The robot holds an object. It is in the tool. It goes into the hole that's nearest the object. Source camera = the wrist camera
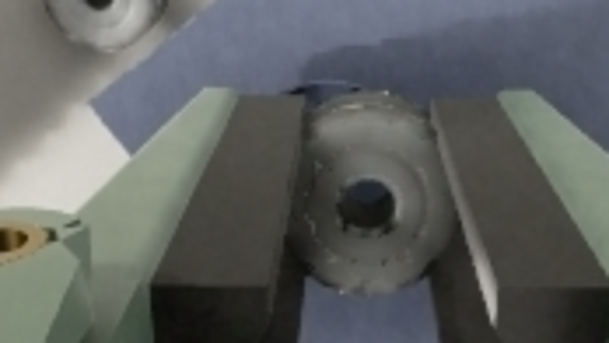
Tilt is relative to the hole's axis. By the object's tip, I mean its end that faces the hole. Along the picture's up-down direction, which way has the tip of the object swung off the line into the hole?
Upward
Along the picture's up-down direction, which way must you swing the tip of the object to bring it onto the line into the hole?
Downward
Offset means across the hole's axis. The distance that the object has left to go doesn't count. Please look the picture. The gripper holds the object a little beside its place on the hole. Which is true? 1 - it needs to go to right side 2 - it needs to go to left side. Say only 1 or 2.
2
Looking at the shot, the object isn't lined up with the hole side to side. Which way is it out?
Right
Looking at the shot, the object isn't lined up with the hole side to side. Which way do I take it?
Left
